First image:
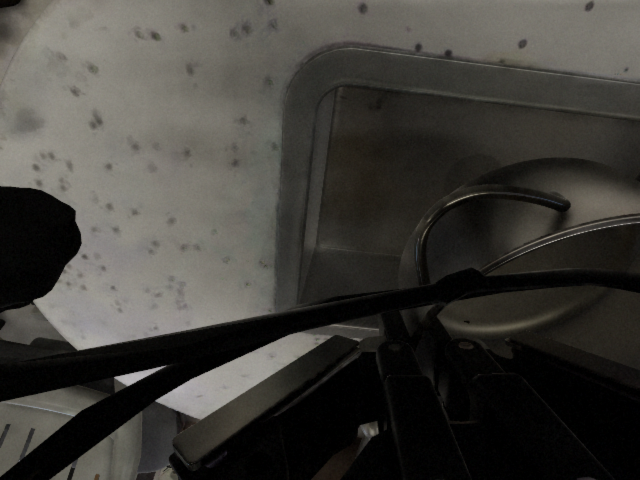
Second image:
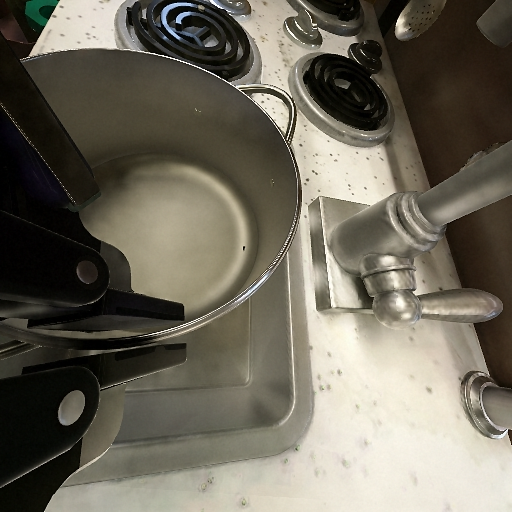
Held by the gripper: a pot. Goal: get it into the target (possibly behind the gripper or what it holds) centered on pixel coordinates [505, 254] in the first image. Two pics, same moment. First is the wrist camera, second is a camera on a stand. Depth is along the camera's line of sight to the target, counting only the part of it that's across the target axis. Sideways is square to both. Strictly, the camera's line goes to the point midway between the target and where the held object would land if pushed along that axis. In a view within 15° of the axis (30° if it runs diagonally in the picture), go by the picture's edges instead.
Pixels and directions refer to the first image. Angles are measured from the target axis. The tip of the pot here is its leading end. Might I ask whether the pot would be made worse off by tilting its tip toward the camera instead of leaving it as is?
No
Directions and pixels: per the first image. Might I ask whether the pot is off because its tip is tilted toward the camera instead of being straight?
No
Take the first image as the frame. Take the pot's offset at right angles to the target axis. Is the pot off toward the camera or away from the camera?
toward the camera
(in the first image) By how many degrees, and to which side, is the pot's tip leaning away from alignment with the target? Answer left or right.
4 degrees, left
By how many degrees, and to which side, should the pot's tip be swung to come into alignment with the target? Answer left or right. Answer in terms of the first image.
4 degrees, right
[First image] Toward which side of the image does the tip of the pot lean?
Left
